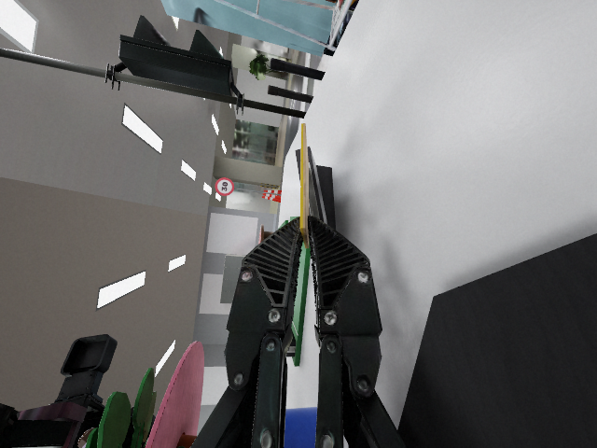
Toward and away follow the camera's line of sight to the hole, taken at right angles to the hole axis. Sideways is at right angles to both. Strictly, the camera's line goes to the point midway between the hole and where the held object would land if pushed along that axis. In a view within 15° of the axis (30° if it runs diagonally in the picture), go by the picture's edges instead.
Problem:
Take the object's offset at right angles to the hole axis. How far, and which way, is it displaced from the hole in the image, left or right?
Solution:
4 mm left
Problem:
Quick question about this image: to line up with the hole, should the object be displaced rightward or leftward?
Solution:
It should be displaced rightward.
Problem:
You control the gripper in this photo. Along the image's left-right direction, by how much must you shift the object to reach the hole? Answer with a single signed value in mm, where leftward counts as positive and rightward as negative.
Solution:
-4 mm
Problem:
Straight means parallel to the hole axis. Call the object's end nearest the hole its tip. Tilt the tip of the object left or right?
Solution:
Right
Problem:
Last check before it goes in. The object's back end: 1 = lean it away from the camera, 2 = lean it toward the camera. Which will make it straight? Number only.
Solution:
1
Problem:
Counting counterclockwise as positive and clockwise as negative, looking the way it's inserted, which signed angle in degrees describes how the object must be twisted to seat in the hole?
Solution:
9°
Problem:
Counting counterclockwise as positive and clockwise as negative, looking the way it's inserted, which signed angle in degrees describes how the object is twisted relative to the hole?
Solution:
-9°
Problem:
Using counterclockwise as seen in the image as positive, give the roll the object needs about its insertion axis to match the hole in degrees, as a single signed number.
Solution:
9
